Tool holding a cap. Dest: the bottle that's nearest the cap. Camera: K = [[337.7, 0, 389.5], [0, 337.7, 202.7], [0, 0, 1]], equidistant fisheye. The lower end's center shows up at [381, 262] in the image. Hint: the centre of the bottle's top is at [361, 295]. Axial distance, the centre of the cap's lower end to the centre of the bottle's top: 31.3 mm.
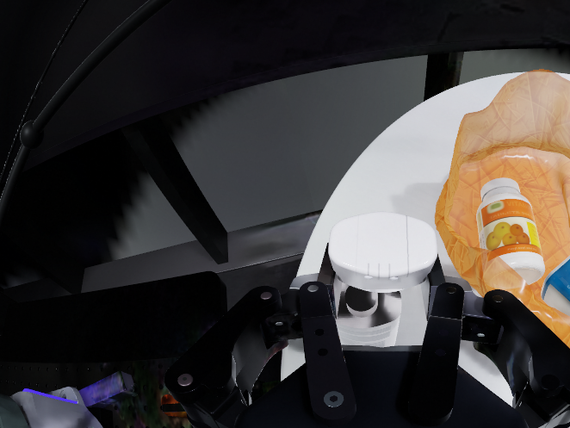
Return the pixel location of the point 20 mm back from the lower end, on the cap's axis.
[383, 242]
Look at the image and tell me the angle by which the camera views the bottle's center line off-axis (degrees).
20 degrees
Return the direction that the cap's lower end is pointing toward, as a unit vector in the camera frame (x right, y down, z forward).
[-0.05, 0.56, 0.83]
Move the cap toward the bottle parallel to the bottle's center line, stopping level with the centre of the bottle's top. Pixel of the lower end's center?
[381, 286]
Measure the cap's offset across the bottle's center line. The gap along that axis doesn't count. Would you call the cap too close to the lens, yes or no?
No
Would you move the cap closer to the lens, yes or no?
Yes
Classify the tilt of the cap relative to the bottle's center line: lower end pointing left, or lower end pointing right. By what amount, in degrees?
left, 1 degree
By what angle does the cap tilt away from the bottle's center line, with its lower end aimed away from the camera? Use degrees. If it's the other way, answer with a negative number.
2
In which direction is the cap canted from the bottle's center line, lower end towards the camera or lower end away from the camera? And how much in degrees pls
away, 2 degrees
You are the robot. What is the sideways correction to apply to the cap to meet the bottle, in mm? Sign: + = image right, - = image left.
-11.4 mm
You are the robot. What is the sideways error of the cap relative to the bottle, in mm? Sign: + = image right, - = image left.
+11.4 mm
